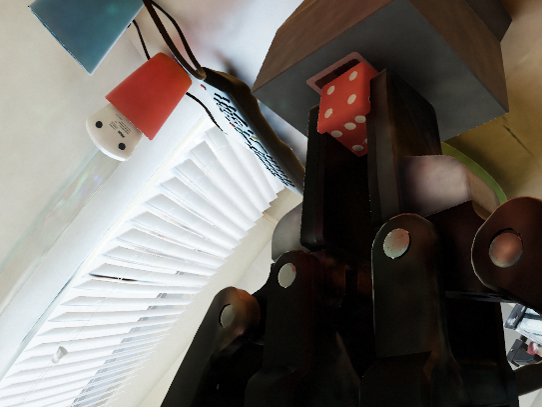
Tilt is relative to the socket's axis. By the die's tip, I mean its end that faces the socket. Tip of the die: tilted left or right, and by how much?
Left by 6°

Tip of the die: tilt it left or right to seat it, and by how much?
Right by 6°

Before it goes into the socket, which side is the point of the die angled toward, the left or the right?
It's angled toward the left.

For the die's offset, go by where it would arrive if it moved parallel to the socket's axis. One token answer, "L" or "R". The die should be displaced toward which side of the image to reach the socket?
L

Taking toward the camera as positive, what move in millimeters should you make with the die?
-3.0 mm

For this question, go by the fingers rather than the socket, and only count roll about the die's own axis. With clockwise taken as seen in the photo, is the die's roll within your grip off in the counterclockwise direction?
Yes

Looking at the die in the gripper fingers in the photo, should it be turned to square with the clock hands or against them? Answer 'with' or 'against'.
with

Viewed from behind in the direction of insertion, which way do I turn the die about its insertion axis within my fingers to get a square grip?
Clockwise
